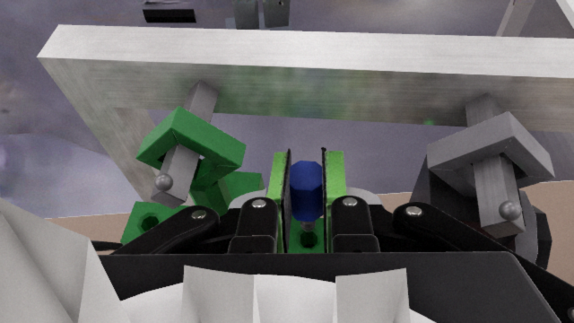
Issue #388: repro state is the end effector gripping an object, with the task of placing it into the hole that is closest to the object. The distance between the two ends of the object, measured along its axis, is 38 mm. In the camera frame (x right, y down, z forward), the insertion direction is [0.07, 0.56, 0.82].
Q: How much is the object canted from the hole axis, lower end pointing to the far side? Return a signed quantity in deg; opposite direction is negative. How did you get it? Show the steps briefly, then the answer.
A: Lower end at (308, 229)
30 mm back along its center line: (306, 187)
If it were straight, that would be at (305, 197)
The difference has a component of 10.0 px to the far side
At about 2.14 px/mm, that's 10.0 / 2.14 = 4.7 mm
Its back end leans asin(4.7 / 30) = 9° that way, so its lower end points to the near side
Answer: -9
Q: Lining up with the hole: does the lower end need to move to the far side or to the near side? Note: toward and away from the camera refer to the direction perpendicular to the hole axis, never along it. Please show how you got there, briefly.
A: Lower end at (308, 229), hole at (308, 238)
Gap along the axis ≈ 16.4 mm
Pushed straight in, it lands at (309, 243)
Its miss has a component of 5.4 px to the near side
Scale that way ≈ 1.89 px/mm
Offset = 5.4 / 1.89 = 2.9 mm
Answer: far side
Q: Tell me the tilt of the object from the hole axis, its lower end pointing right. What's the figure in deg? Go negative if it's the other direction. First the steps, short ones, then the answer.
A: Lower end at (308, 229)
30 mm back along its center line: (306, 187)
If it were straight, that would be at (305, 197)
The difference has a component of 1.2 px right
At about 2.47 px/mm, that's 1.2 / 2.47 = 0.5 mm
Its back end leans asin(0.5 / 30) = 1° that way, so its lower end points left
Answer: -1
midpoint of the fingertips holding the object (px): (305, 177)
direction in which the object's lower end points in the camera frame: [0.06, 0.68, 0.73]
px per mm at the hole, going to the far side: 1.9
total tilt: 9°
